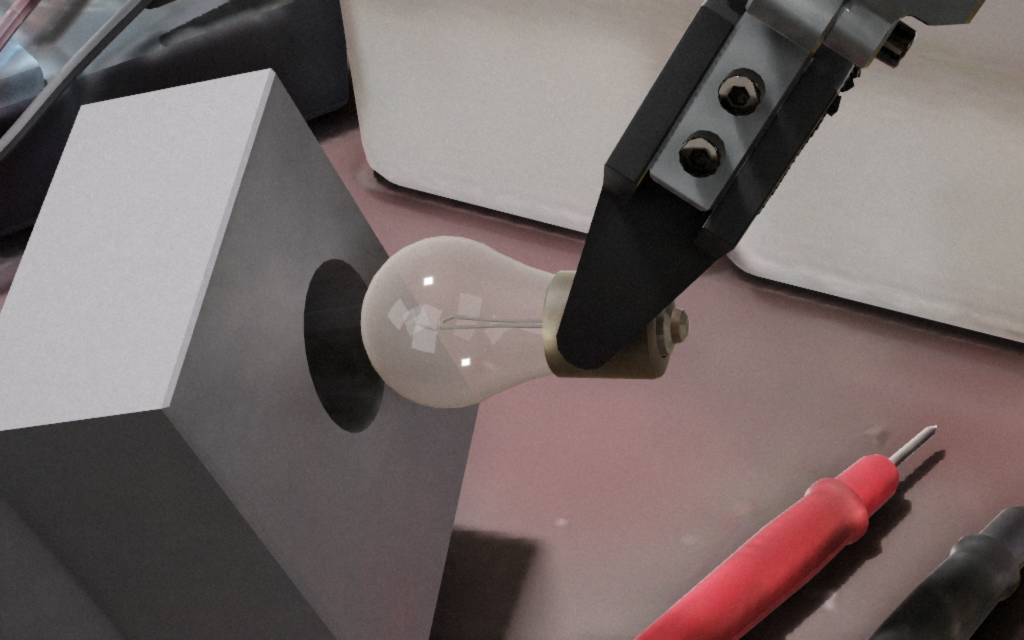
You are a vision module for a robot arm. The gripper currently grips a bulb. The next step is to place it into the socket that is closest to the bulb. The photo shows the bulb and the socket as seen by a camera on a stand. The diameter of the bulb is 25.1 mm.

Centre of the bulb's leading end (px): [366, 321]
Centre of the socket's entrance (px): [345, 345]
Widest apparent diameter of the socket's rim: 174 px
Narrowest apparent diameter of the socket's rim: 78 px
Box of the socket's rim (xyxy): [303, 259, 385, 432]
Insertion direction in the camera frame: [-0.91, 0.13, 0.38]
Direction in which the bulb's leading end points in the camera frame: [-0.95, -0.01, 0.31]
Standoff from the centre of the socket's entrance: 3 mm
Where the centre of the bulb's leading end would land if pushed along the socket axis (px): [347, 323]
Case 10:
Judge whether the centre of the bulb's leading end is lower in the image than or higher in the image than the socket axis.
Higher
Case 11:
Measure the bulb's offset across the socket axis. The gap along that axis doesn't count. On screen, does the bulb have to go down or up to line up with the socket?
Down
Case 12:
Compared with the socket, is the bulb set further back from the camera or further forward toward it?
Further back
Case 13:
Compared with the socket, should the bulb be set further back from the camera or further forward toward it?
Further forward
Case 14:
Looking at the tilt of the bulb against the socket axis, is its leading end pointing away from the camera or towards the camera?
Towards
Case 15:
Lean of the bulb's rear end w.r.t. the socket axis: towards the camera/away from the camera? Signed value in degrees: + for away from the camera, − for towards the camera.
+4
